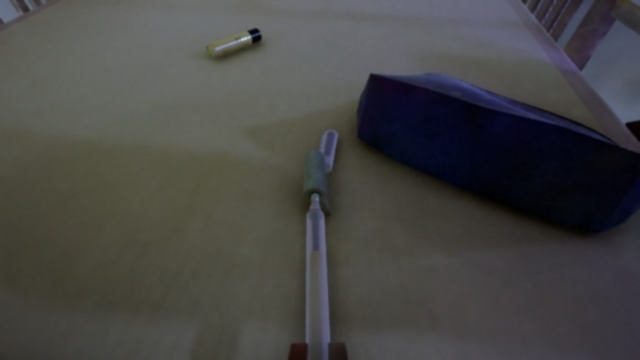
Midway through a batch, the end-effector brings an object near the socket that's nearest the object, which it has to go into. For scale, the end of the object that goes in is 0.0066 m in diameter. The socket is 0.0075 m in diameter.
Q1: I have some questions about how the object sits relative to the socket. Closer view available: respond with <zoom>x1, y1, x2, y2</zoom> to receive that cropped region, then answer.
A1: <zoom>260, 150, 360, 250</zoom>
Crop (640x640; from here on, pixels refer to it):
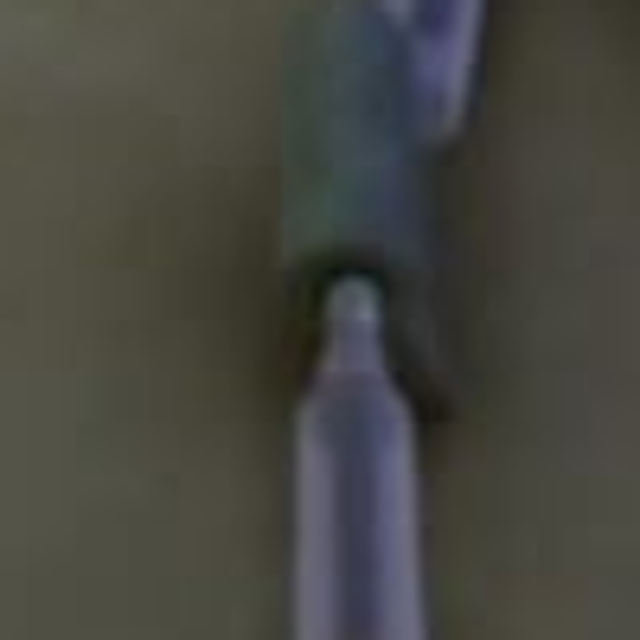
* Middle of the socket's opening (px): (351,293)
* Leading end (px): (351,296)
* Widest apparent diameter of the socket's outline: 76 px
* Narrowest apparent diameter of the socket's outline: 52 px
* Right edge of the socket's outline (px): (390,292)
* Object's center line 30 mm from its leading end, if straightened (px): (356,549)
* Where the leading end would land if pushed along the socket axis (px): (351,280)

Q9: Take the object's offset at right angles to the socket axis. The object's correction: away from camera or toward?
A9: Away from the camera.

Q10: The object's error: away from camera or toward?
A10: Toward the camera.

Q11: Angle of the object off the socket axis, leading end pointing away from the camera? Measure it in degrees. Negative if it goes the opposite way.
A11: 3
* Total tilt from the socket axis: 3°
